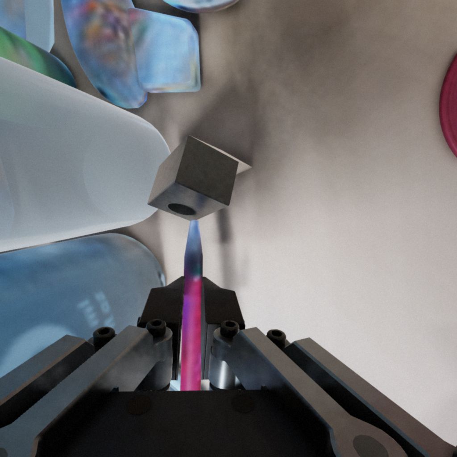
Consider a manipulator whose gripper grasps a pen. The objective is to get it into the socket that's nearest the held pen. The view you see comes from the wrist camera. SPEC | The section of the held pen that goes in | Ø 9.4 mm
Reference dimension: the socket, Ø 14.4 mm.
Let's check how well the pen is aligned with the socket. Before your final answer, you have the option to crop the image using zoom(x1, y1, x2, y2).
zoom(120, 170, 240, 290)
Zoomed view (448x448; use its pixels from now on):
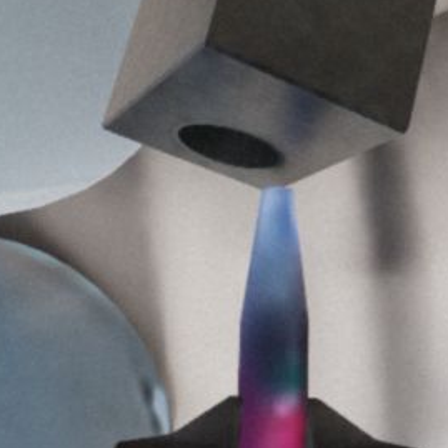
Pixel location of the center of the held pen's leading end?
[277, 189]
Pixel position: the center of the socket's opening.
[228, 147]
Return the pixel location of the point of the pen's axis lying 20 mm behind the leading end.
[274, 332]
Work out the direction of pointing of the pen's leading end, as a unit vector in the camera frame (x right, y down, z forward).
[0.01, -0.99, 0.12]
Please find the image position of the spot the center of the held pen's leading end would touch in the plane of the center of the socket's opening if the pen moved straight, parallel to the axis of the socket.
[284, 164]
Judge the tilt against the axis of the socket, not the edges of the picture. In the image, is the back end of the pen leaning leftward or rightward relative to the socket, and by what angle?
Rightward, 13°
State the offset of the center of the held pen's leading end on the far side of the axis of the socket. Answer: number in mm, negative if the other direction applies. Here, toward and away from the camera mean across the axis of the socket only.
1
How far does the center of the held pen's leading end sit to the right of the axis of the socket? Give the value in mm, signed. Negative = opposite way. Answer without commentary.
8
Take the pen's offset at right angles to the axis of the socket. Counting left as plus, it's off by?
-8 mm
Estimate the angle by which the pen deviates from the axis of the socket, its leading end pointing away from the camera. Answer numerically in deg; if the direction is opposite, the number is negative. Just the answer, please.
-9
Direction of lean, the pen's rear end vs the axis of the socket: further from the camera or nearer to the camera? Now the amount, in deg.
Further, 9 deg
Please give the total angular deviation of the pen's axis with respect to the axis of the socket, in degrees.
16 deg
